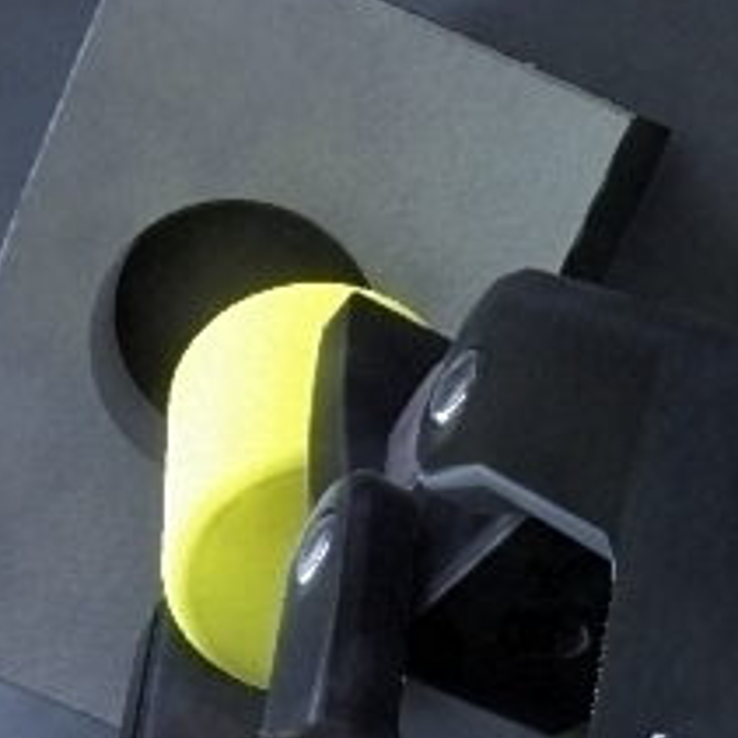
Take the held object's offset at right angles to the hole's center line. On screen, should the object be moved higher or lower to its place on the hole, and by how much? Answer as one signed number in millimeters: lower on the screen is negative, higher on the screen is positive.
+5.3 mm
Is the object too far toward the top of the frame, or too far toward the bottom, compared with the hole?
Too far toward the bottom
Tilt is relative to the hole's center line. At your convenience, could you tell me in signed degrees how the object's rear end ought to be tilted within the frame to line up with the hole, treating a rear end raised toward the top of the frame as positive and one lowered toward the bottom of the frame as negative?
+18.1°
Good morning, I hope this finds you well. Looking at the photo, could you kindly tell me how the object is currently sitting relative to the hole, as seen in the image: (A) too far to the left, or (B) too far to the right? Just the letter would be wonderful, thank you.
B
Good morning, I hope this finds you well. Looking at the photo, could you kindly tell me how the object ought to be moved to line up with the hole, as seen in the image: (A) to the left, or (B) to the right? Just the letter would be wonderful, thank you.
A
